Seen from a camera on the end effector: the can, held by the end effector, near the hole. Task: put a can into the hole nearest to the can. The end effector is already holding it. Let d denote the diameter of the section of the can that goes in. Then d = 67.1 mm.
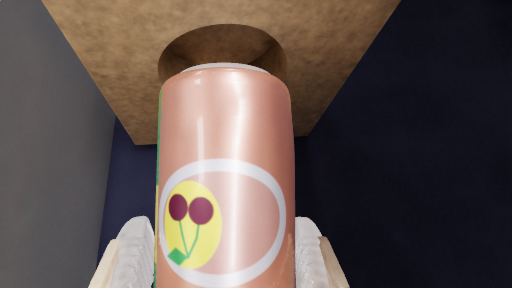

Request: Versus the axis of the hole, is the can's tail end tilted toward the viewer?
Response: No

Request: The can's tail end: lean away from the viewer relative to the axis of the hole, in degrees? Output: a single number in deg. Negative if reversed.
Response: 17

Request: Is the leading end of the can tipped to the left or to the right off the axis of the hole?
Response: Right

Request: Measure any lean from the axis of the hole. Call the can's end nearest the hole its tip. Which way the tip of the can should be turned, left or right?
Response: It should be turned to the left.

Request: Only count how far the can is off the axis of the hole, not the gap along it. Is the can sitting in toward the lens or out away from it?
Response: in

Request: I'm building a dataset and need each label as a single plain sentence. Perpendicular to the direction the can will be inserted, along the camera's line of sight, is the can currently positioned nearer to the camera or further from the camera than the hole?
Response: It is positioned nearer to the camera.

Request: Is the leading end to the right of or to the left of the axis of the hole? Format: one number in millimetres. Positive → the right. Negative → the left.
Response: 1
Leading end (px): [227, 83]
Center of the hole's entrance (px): [225, 75]
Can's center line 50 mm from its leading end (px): [227, 179]
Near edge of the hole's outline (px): [219, 22]
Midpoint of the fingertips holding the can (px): [227, 230]
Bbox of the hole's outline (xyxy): [157, 23, 287, 110]
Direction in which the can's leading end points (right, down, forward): [-0.01, -0.99, 0.13]
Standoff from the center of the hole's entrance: 9 mm
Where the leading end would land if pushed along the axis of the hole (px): [225, 70]
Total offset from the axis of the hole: 5 mm
